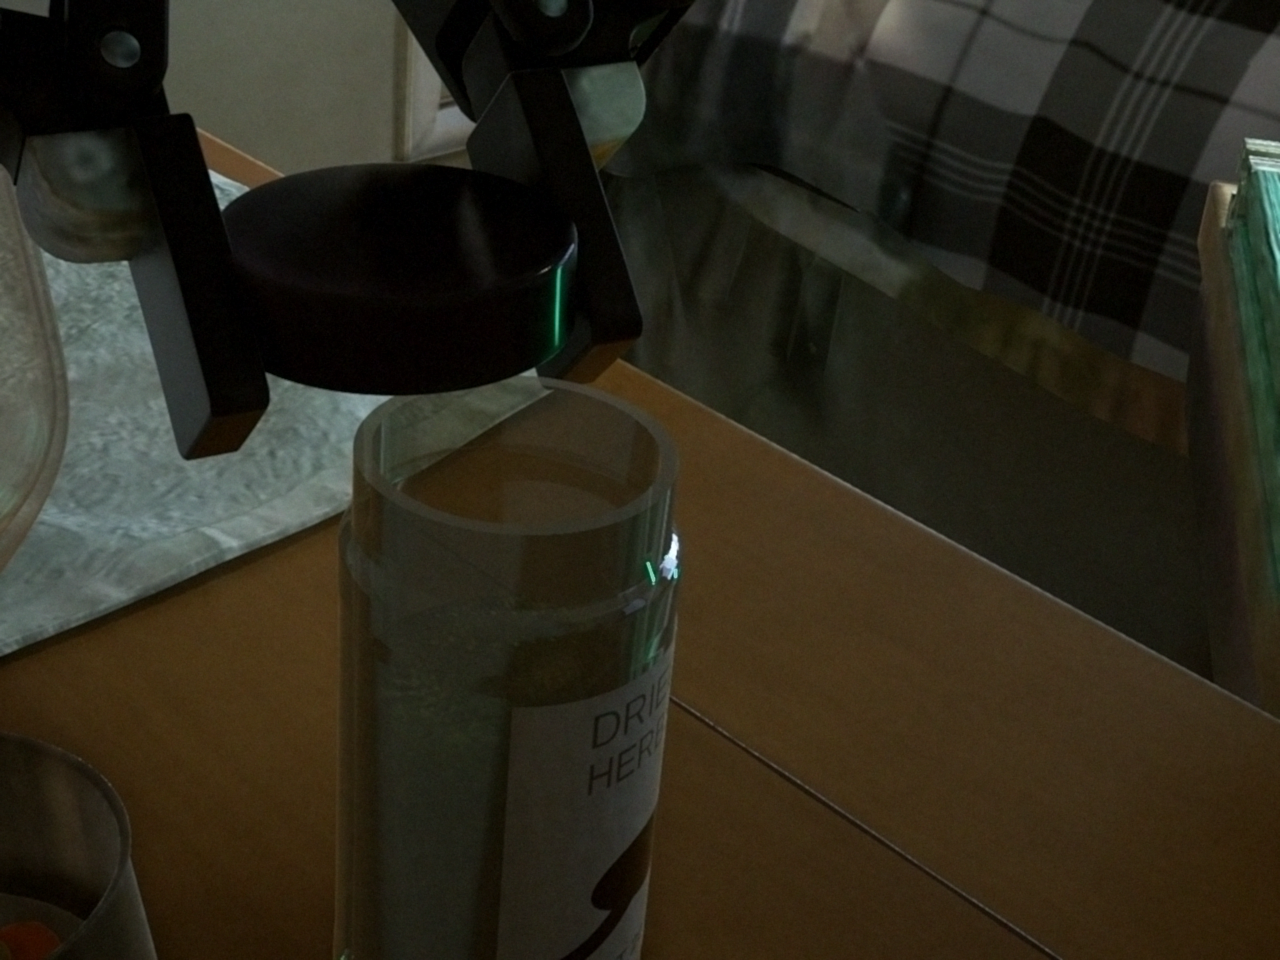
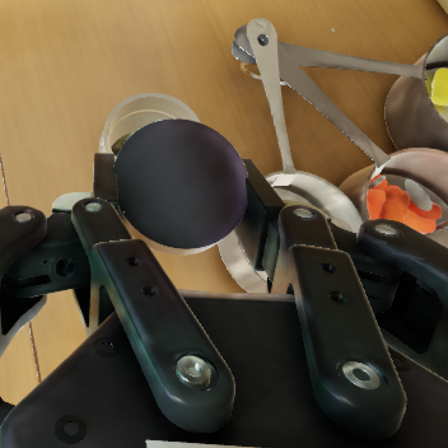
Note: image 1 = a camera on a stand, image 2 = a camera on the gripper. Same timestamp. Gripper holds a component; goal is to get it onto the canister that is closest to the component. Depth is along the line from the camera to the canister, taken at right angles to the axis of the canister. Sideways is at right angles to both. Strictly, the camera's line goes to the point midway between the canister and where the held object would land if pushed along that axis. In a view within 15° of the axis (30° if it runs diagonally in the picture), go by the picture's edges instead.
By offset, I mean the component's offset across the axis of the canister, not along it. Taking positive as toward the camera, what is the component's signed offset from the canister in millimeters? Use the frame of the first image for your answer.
-19 mm
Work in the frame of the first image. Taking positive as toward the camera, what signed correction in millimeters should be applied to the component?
+19 mm
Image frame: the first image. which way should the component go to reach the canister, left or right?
right
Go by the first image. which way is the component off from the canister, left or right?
left
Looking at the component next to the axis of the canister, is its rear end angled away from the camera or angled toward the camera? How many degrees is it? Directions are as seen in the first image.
away, 0.6 degrees
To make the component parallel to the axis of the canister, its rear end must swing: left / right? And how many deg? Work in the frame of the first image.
right, 1.9 degrees
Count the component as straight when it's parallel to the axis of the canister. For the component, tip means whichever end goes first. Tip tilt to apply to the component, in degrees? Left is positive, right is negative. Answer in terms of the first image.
+1.9°
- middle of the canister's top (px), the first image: (517,449)
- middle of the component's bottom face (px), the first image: (396,316)
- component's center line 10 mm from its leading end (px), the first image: (396,241)
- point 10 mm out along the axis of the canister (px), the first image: (521,374)
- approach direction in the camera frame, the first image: [-0.08, 0.86, 0.50]
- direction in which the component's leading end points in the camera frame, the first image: [-0.05, 0.87, 0.49]
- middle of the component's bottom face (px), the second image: (174,190)
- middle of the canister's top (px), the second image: (153,135)
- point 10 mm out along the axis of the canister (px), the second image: (156,124)
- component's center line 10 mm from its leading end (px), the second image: (179,181)
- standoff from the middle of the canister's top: 7 mm
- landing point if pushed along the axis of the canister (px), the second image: (171,196)
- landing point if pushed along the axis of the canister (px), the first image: (395,368)
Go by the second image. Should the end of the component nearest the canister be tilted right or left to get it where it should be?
right
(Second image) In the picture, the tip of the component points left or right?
left
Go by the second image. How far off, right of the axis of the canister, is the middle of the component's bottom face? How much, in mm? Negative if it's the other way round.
13
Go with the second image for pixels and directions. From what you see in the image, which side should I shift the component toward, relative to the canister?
The left
